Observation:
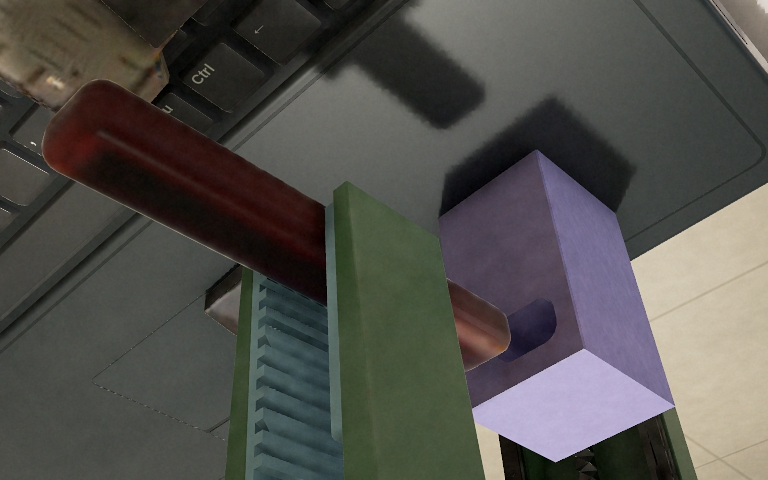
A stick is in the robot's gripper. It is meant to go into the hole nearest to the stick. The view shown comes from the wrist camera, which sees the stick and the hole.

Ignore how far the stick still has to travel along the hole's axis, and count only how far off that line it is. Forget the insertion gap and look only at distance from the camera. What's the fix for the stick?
Move it away from the camera.
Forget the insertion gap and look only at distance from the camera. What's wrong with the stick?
Too close to the camera.
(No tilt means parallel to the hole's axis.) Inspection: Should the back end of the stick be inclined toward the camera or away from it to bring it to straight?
The back end should be inclined 1.6° away from the camera.
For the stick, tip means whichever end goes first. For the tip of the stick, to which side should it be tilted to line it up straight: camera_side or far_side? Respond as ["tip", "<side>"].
["tip", "camera_side"]
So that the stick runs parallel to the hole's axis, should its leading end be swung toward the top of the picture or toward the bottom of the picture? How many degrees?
1.0 degrees down
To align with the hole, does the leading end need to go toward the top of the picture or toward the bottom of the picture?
up
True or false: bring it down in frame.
False
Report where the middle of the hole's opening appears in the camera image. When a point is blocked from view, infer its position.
[524, 330]
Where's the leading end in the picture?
[487, 345]
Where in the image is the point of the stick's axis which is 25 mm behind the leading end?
[406, 301]
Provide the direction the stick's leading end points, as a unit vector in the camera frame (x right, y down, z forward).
[0.71, 0.42, 0.57]
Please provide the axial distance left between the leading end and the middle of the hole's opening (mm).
10.5
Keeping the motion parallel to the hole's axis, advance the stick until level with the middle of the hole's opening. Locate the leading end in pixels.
[518, 363]
